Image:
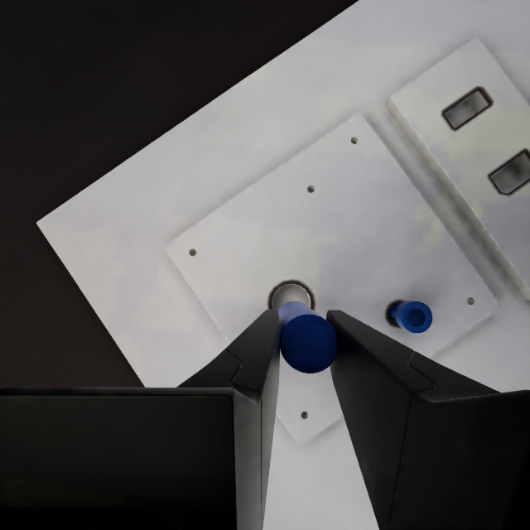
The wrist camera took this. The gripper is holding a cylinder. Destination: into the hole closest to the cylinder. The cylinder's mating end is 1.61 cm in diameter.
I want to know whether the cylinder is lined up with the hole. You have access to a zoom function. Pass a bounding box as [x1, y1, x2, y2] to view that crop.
[240, 260, 360, 380]
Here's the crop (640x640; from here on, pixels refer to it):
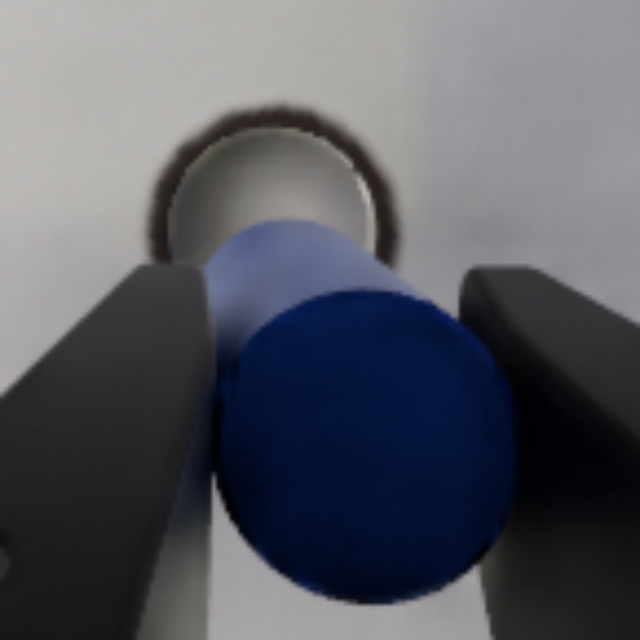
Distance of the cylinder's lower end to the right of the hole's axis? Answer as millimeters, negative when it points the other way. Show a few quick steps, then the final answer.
Leading end at [292, 321], hole at [272, 231]
Gap along the axis ≈ 15.4 mm
Pushed straight in, it lands at [279, 296]
Its miss has a component of 7.3 px right
Scale that way ≈ 11.69 px/mm
Offset = 7.3 / 11.69 = 0.6 mm
Answer: 0.6
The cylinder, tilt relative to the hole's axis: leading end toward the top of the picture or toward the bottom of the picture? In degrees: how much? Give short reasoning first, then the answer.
Leading end at [292, 321]
30 mm back along its center line: [331, 385]
If it were straight, that would be at [326, 389]
The difference has a component of 4.2 px toward the top of the picture
At about 16.66 px/mm, that's 4.2 / 16.66 = 0.3 mm
Its rear end leans asin(0.3 / 30) = 1° that way, so its leading end points toward the bottom of the picture
Answer: 1° down
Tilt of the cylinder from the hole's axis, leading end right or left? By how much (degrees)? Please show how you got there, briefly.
Leading end at [292, 321]
30 mm back along its center line: [331, 385]
If it were straight, that would be at [326, 389]
The difference has a component of 5.4 px right
At about 16.61 px/mm, that's 5.4 / 16.61 = 0.3 mm
Its rear end leans asin(0.3 / 30) = 1° that way, so its leading end points left
Answer: 1° left
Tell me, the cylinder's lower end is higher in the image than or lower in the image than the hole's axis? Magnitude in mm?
5.5 mm lower
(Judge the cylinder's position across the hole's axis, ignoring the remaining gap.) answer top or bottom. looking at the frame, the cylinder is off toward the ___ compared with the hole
bottom
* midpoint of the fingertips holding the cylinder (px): [303, 350]
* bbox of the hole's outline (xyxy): [167, 126, 376, 336]
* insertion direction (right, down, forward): [0.02, 0.03, 1.00]
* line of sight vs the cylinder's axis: 9°
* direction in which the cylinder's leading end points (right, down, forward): [0.01, 0.04, 1.00]
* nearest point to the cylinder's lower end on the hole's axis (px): [283, 249]
